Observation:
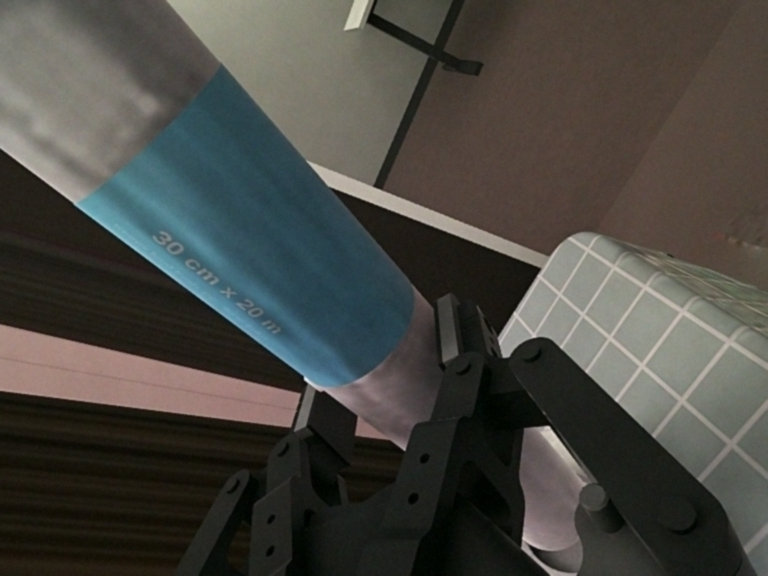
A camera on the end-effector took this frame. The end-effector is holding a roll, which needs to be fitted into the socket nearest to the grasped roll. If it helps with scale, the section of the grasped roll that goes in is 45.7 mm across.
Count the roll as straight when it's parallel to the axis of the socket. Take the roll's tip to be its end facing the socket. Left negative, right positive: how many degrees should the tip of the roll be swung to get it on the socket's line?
-7°
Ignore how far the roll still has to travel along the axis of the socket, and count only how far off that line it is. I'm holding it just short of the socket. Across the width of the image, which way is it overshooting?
To the left.
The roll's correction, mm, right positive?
4 mm
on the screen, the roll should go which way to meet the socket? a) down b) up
a
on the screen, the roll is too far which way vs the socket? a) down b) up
b
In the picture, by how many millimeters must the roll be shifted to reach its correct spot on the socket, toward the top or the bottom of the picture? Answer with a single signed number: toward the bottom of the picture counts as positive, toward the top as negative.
+4 mm
